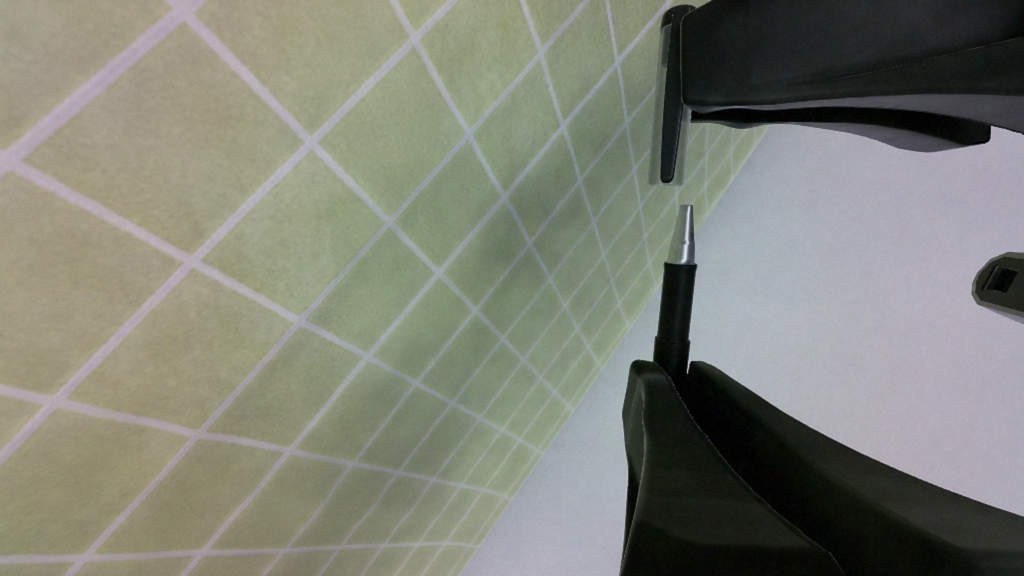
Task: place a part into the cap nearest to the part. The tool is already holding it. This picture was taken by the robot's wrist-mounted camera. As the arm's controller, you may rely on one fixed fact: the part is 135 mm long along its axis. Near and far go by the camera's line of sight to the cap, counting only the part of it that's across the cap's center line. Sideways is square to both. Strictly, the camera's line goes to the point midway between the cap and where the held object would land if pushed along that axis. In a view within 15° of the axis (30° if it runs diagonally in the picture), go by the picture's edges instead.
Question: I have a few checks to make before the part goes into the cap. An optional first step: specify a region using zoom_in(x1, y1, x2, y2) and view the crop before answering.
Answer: zoom_in(610, 140, 780, 310)
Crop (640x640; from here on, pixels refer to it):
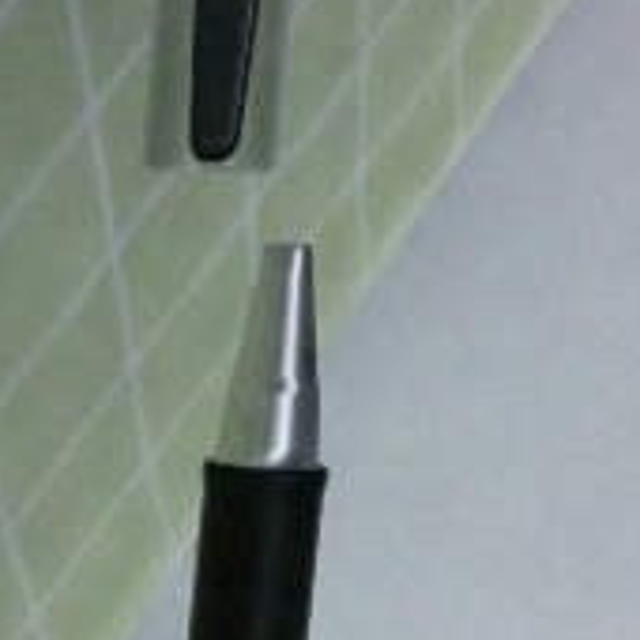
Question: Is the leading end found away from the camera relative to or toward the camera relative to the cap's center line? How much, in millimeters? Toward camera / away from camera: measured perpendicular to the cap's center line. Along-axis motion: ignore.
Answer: Unclear from this view: somewhere between 10.0 mm toward and 10.0 mm away. A closer look or another angle would help.
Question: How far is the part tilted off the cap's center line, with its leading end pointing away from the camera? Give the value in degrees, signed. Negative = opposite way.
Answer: 1
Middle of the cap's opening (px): (207, 170)
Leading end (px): (288, 244)
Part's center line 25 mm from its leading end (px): (251, 594)
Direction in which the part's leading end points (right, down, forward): [0.03, -0.98, -0.18]
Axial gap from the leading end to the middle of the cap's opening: 5.3 mm
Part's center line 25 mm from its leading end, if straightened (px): (253, 593)
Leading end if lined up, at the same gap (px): (200, 243)
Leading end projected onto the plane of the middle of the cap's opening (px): (296, 165)
